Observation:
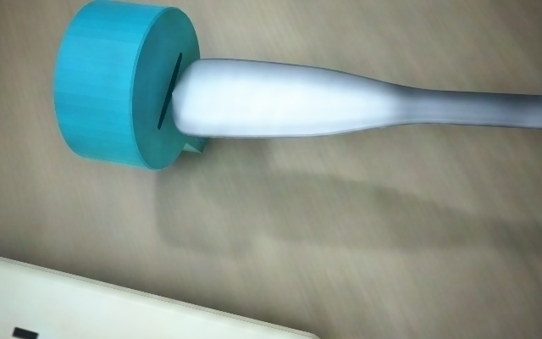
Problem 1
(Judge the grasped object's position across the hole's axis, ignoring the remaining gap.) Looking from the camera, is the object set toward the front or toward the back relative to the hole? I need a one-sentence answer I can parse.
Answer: It is set toward the front.
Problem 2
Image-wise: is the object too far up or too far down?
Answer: Too far down
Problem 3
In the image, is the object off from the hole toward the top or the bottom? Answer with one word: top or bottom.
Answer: bottom
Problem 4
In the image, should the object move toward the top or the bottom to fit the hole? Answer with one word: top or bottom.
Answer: top
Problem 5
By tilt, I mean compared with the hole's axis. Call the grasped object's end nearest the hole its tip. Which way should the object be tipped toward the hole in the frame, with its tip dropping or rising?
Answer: rising
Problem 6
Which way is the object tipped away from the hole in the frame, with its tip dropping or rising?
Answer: dropping
